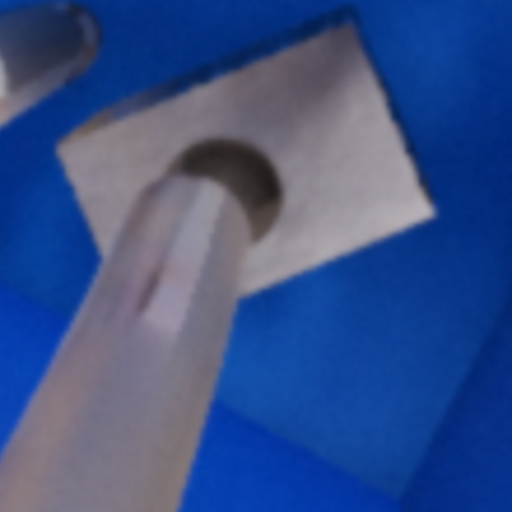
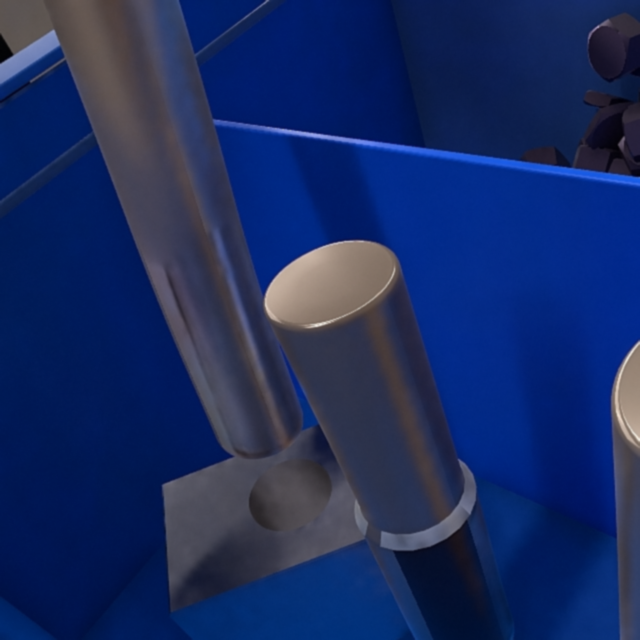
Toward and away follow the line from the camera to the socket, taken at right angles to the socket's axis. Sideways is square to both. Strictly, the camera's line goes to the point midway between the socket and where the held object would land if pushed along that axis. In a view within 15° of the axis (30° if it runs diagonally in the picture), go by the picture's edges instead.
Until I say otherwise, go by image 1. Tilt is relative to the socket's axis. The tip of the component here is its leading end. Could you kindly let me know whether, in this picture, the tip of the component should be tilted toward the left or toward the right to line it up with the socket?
The tip should be tilted toward the left.
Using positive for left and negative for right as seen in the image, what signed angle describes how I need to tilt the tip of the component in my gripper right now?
3°
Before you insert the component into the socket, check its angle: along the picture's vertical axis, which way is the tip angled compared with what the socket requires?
Up
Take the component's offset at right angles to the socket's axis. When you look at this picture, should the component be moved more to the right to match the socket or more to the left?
right
